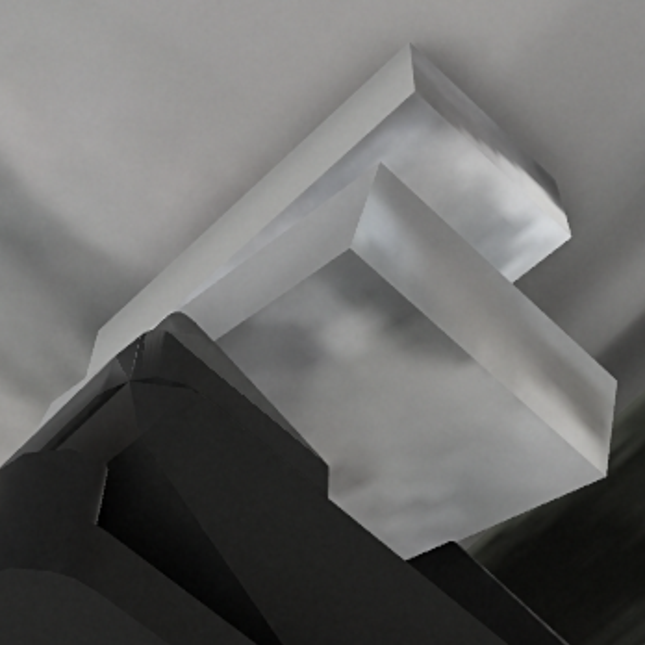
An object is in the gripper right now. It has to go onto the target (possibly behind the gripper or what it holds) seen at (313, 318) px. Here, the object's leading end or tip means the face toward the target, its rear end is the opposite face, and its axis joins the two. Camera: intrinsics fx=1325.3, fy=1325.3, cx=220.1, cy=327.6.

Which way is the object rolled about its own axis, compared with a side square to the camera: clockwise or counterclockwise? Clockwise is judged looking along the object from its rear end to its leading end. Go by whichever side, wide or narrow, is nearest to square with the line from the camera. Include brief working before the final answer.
Across its leading end, its midline runs from (193, 298) to (412, 481)
Square to the camera, that would run from (163, 343) to (452, 443)
So it's rolled about 29° clockwise
=> Clockwise

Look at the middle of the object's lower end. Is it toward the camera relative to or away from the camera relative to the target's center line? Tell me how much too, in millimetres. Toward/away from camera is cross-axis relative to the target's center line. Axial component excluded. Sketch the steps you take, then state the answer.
Leading end at (306, 393), target at (313, 318)
Gap along the axis ≈ 22.6 mm
Pushed straight on, it lands at (309, 308)
Its miss has a component of 9.4 px toward the camera
Scale that way ≈ 5.12 px/mm
Offset = 9.4 / 5.12 = 1.8 mm
=> 1.8 mm toward

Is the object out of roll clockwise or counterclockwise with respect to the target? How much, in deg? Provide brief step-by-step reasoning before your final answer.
Across its leading end, its midline runs from (193, 298) to (412, 481)
Matched to the target, that would run from (194, 297) to (411, 482)
So it's rolled about 1° counterclockwise
=> 1° counterclockwise

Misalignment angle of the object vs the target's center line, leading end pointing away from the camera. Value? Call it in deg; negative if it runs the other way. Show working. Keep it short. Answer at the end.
Leading end at (306, 393)
10 mm back along its center line: (289, 441)
If it were straight, that would be at (305, 435)
The difference has a component of 8.4 px away from the camera
At about 5.47 px/mm, that's 8.4 / 5.47 = 1.5 mm
Its rear end leans asin(1.5 / 10) = 9° that way, so its leading end points toward the camera
=> -9

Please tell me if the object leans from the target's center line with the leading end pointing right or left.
Right
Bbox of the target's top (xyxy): [79, 87, 575, 503]
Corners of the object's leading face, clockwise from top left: (51, 402), (380, 161), (617, 380), (253, 559)
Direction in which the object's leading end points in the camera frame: [0.29, -0.66, 0.69]
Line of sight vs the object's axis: 48°
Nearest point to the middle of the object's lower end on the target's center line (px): (310, 403)
